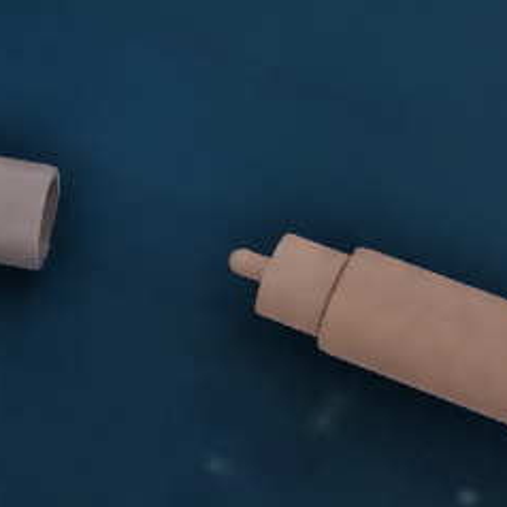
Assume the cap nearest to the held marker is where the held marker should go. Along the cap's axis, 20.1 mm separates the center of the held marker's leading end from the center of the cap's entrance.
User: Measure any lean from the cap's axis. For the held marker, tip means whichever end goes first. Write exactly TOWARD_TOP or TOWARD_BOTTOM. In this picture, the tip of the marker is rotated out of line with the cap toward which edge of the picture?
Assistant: TOWARD_TOP
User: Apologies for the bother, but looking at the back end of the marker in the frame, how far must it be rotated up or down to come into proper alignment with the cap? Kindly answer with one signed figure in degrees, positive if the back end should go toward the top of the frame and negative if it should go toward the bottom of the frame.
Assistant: +11°
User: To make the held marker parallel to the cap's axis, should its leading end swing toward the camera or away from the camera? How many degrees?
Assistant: 11° toward
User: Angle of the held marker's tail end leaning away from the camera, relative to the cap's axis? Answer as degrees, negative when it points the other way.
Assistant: -11
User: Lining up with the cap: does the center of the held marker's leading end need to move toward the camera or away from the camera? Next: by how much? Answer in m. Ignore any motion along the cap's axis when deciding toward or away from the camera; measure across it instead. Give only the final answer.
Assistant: 0.002 m away
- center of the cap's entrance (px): (47, 218)
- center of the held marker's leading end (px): (230, 257)
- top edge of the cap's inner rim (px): (56, 174)
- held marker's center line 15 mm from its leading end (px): (366, 308)
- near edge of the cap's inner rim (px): (41, 217)
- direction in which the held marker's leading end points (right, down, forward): [-0.85, -0.37, 0.37]
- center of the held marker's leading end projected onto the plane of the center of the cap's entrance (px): (44, 223)
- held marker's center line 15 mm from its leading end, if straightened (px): (375, 283)
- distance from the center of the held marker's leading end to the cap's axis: 0.002 m
